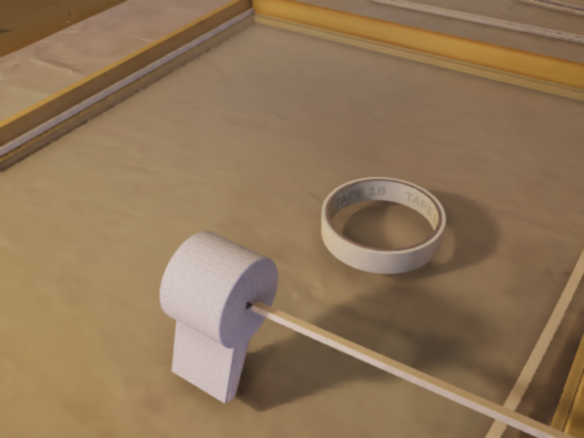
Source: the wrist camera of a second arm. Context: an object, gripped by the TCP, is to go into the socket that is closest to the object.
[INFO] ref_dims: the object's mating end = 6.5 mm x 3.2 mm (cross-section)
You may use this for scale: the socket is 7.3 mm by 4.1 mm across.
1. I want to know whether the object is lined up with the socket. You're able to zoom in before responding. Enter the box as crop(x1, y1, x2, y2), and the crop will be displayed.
crop(230, 260, 330, 360)
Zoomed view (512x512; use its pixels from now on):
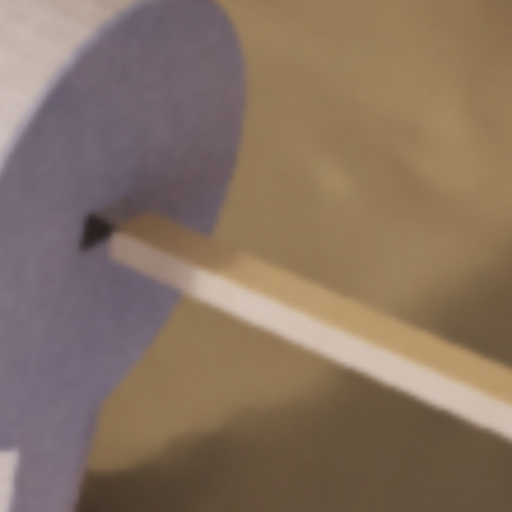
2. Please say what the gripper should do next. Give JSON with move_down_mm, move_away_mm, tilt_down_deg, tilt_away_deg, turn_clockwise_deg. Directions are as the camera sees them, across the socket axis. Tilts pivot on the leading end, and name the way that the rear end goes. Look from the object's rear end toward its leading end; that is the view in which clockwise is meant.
{"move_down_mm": 0.1, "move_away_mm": 0.6, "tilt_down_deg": 3, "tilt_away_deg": 4, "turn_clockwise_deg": 1}
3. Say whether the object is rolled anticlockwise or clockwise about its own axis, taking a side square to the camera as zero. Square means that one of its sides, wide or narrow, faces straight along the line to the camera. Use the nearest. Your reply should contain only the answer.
Anticlockwise
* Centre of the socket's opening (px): (105, 223)
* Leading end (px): (129, 234)
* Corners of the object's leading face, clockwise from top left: (111, 229), (149, 209), (146, 239), (108, 260)
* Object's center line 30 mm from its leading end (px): (398, 350)
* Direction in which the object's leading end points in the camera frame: [-0.83, -0.28, 0.49]
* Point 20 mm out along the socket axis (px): (279, 311)
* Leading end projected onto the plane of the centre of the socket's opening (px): (102, 221)
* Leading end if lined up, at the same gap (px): (131, 236)
